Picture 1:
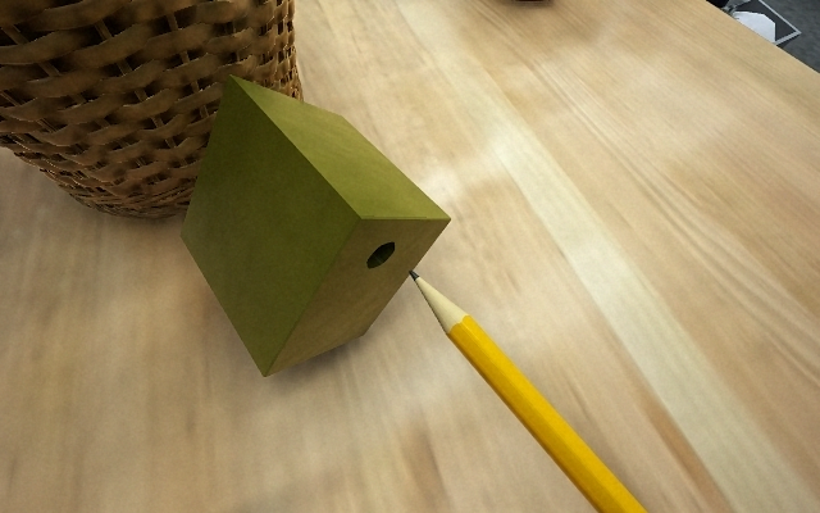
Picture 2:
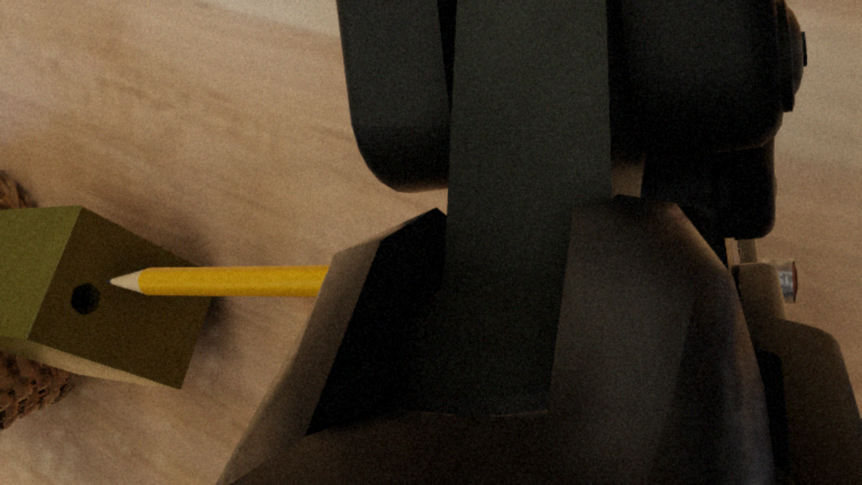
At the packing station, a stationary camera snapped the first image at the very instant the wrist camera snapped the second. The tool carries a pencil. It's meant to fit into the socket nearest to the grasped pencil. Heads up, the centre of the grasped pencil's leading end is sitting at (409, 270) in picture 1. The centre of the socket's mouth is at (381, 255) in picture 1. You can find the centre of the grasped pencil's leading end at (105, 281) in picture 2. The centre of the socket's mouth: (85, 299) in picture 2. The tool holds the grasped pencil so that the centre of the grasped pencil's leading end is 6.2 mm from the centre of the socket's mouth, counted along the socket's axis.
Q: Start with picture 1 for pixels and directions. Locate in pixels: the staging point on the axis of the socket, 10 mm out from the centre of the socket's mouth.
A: (406, 283)
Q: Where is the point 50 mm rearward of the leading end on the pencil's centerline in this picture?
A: (559, 440)
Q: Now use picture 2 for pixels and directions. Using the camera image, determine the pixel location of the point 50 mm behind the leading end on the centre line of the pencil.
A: (234, 281)
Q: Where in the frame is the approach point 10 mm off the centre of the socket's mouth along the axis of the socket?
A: (106, 300)
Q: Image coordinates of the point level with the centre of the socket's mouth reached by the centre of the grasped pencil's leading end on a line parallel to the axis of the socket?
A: (93, 281)
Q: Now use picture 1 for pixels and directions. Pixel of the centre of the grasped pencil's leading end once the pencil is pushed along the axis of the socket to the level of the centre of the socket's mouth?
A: (394, 253)
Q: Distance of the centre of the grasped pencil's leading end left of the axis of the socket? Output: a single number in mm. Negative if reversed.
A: -2.8
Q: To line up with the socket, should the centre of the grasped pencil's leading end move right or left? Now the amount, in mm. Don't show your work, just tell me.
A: Left, 2.8 mm
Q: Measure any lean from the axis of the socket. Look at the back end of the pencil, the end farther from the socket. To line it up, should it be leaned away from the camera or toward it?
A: Toward it
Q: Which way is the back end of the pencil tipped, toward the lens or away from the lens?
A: Away from the lens
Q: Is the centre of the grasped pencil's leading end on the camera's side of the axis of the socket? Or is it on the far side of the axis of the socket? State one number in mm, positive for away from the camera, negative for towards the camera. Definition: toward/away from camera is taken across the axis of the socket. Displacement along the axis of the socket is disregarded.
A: 4.9
